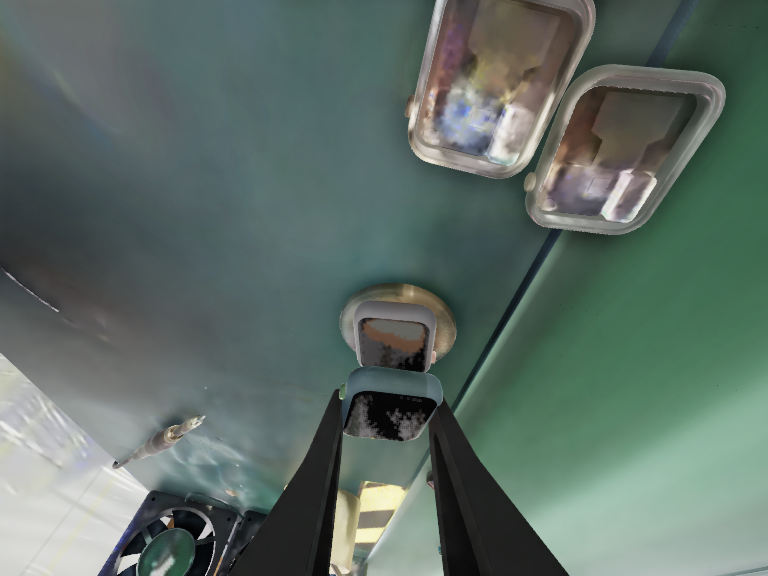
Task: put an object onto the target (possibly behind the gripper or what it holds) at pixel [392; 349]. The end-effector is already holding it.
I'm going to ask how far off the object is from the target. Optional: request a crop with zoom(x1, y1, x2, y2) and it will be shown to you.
zoom(270, 270, 470, 470)
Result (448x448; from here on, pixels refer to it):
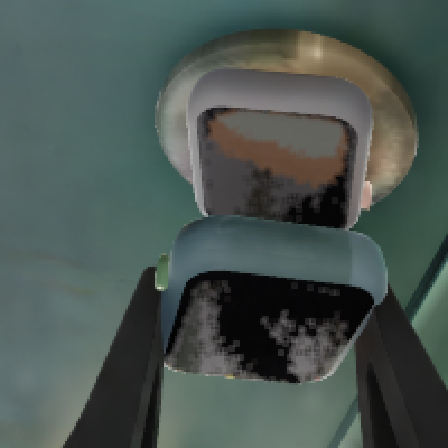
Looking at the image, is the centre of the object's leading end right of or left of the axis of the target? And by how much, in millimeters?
right, 0.5 mm
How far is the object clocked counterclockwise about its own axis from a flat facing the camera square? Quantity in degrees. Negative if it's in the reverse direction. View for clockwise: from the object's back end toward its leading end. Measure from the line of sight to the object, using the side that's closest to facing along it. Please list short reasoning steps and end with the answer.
Across its leading end, its midline runs from (164, 274) to (356, 297)
Square to the camera, that would run from (163, 286) to (361, 286)
So it's rolled about 13° clockwise
So: -13
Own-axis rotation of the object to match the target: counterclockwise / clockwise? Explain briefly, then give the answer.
Across its leading end, its midline runs from (164, 274) to (356, 297)
Matched to the target, that would run from (164, 286) to (361, 286)
So it's rolled about 13° clockwise
So: counterclockwise
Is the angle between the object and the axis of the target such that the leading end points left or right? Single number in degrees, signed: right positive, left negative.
-8
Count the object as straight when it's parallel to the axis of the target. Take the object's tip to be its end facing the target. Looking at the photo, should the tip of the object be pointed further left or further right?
It should be pointed further right.
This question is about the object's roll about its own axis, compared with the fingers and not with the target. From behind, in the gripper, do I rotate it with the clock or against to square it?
against
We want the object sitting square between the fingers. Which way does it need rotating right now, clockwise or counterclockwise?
It needs rotating counterclockwise, by 10°.
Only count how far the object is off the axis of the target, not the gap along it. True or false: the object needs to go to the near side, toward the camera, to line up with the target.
True
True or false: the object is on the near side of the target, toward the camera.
False
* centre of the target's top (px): (275, 178)
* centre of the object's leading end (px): (262, 286)
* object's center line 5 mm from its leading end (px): (262, 312)
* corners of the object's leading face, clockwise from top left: (181, 206), (396, 234), (324, 348), (150, 329)
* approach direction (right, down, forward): [0.14, -0.64, 0.76]
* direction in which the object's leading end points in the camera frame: [0.00, -0.66, 0.75]
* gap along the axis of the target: 22.2 mm
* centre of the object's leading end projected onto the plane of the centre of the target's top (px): (275, 190)
